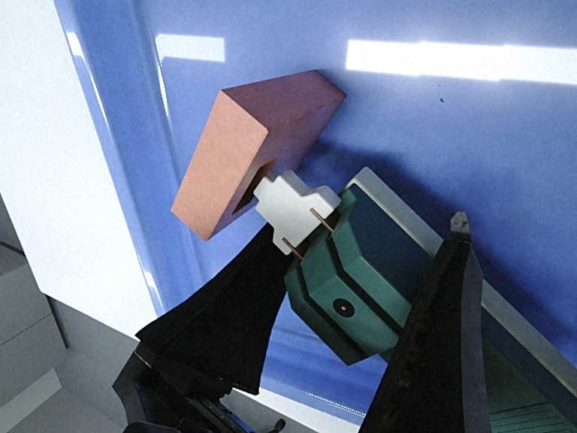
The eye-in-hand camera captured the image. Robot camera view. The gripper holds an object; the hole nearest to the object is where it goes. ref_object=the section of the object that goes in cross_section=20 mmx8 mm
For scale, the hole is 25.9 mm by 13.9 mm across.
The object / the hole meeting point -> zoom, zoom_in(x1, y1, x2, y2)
zoom_in(190, 80, 430, 320)
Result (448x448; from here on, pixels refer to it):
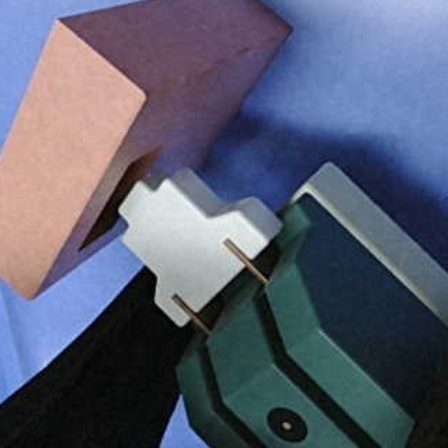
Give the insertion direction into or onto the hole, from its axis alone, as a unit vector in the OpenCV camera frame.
[-0.75, -0.65, 0.09]
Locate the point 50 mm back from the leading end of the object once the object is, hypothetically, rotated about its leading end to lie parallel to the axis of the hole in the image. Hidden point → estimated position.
(330, 355)
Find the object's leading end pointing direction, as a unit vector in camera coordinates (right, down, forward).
[-0.71, -0.70, 0.06]
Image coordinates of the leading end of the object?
(137, 188)
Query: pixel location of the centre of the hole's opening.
(120, 199)
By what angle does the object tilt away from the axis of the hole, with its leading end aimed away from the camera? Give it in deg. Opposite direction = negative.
-1.4
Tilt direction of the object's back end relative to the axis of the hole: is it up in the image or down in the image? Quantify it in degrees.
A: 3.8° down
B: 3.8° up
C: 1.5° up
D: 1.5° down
A
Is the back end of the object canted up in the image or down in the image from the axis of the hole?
down
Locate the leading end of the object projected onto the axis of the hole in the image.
(125, 203)
